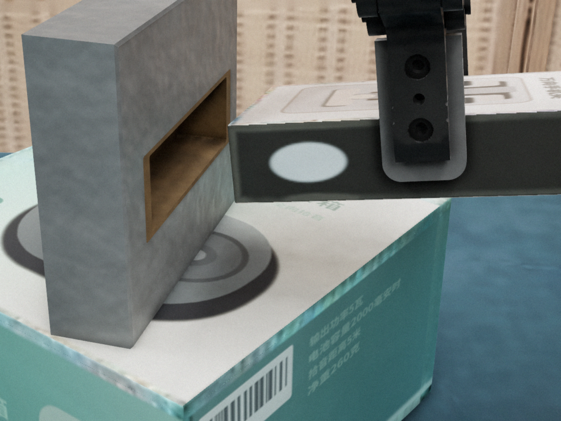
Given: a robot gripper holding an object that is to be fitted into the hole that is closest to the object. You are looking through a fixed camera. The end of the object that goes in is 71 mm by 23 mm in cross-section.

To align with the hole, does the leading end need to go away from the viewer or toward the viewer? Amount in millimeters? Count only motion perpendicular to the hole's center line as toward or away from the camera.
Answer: 1 mm toward
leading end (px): (255, 138)
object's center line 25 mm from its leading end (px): (333, 135)
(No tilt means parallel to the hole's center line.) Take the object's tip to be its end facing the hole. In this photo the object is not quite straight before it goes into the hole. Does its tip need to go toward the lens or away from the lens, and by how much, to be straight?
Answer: Away from the lens, 2°
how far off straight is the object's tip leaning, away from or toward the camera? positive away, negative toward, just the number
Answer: -2°
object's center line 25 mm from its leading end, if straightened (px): (332, 148)
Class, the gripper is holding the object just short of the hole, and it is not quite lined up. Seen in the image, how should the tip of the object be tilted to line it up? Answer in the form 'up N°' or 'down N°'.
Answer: up 10°
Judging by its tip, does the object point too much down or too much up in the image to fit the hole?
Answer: down
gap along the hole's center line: 20 mm
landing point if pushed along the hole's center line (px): (195, 131)
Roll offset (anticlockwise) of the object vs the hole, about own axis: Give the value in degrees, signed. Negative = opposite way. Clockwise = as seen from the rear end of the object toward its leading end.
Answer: -10
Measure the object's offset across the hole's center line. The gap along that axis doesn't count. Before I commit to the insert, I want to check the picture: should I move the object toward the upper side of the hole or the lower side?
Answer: Move it toward the lower side in the picture.
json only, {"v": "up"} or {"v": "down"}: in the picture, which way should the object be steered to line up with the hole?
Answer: {"v": "down"}
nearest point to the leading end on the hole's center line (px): (252, 155)
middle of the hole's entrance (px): (192, 147)
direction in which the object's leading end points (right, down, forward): [-0.98, 0.03, 0.19]
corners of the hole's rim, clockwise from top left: (226, 76), (226, 141), (152, 232), (149, 156)
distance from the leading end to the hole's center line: 5 mm
